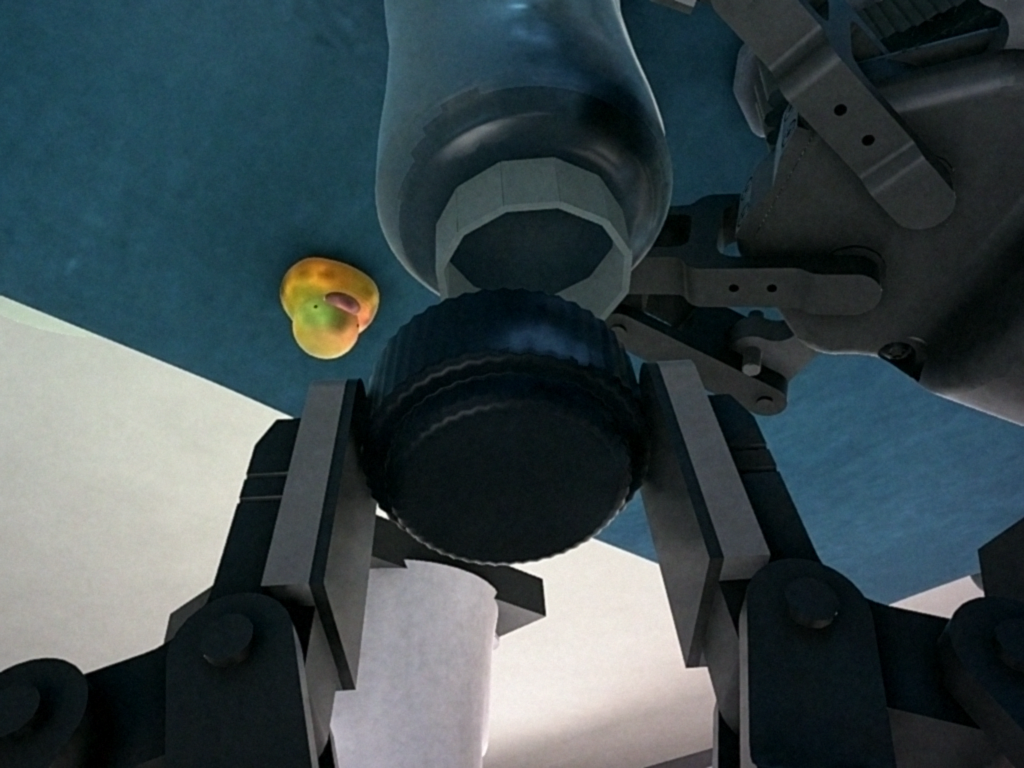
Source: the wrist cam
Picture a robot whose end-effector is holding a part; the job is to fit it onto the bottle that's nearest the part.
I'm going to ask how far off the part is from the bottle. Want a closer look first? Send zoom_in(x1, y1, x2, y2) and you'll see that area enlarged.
zoom_in(230, 20, 790, 580)
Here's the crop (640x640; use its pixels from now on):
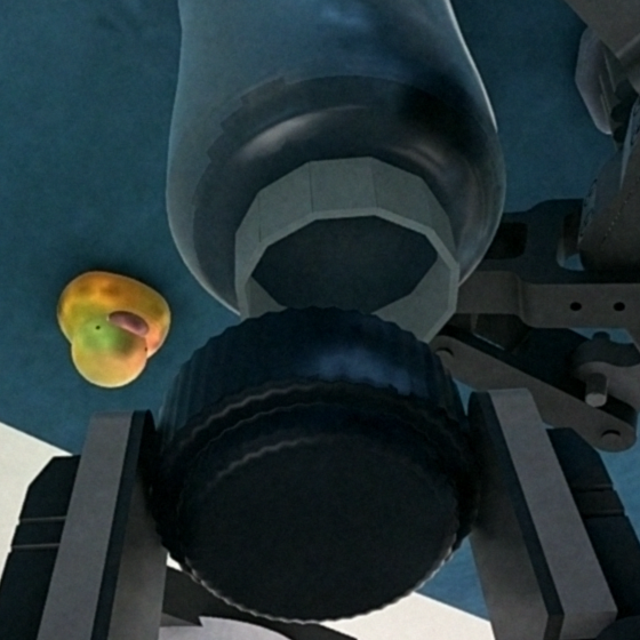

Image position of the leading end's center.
[311, 432]

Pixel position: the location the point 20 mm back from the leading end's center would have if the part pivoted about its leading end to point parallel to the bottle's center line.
[320, 560]

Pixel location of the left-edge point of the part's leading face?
[161, 446]

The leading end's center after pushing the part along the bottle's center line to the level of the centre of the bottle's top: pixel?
[302, 294]

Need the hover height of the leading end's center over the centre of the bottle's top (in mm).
27 mm

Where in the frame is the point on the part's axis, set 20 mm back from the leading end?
[318, 539]

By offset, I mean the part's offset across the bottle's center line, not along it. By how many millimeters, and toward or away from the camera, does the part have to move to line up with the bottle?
2 mm away from the camera.

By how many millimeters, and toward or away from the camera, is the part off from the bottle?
2 mm toward the camera.

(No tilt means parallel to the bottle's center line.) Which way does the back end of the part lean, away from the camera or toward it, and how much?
Toward the camera, 12.0 degrees.

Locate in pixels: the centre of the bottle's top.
[347, 298]
